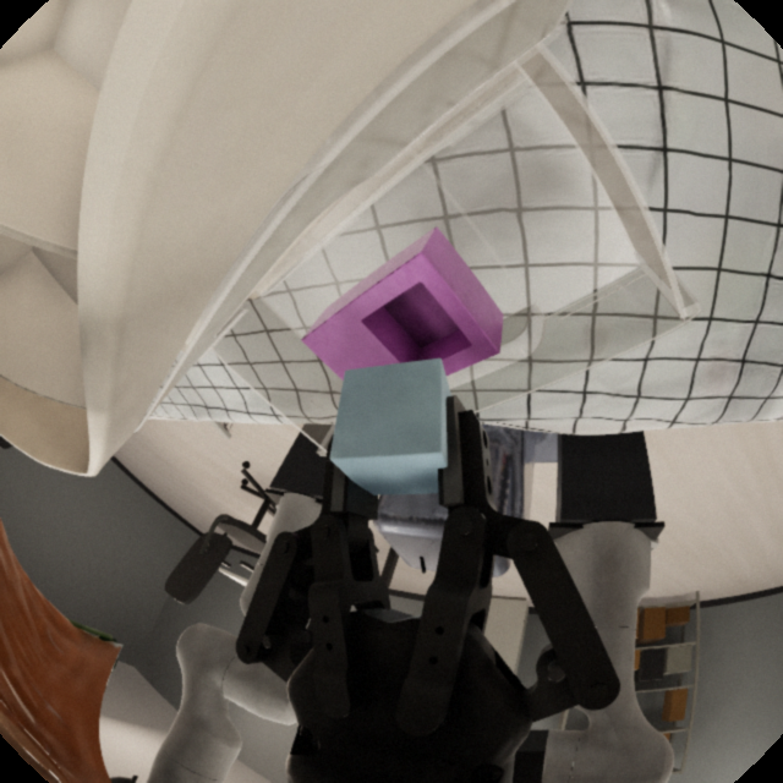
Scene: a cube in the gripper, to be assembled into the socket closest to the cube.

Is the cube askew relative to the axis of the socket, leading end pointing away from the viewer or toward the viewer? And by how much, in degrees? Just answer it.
6° toward
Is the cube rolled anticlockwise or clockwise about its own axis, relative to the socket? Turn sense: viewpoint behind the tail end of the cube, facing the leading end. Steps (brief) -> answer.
Across its leading end, its midline runs from [361, 396] to [449, 387]
Matched to the socket, that would run from [372, 406] to [440, 374]
So it's rolled about 28° clockwise
Answer: Clockwise
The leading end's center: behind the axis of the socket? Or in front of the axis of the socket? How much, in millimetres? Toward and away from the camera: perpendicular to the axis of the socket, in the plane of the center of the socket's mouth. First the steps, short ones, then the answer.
Leading end at [404, 391], socket at [415, 332]
Gap along the axis ≈ 32.8 mm
Pushed straight in, it lands at [423, 341]
Its miss has a component of 5.4 px away from the viewer
Scale that way ≈ 1.75 px/mm
Offset = 5.4 / 1.75 = 3.1 mm
Answer: 3.1 mm behind
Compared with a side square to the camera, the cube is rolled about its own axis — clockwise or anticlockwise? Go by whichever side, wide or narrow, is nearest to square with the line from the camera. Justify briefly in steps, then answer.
Across its leading end, its midline runs from [361, 396] to [449, 387]
Square to the camera, that would run from [358, 389] to [449, 394]
So it's rolled about 17° anticlockwise
Answer: Anticlockwise
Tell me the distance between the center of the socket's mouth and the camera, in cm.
15.9 cm
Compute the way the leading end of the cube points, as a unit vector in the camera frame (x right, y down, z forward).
[0.07, -0.82, 0.57]
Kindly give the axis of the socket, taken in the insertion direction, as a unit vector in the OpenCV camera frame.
[0.29, -0.69, 0.67]
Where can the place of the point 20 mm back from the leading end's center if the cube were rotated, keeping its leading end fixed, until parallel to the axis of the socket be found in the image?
[388, 431]
